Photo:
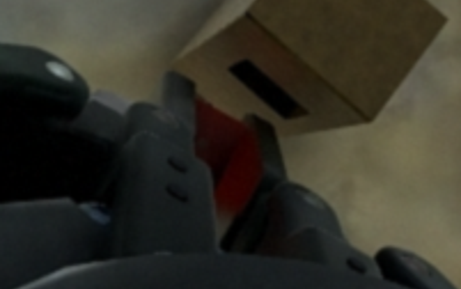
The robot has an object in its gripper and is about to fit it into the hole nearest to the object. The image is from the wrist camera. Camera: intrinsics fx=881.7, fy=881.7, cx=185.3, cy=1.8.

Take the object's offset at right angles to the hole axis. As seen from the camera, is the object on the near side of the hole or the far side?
far

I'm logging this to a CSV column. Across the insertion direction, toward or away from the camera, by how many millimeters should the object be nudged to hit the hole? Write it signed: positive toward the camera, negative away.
6.5

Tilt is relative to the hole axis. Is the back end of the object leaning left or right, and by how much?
Right, 12°

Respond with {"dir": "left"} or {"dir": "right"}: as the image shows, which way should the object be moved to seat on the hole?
{"dir": "right"}

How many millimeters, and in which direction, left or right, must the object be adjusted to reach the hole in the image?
6.1 mm, right
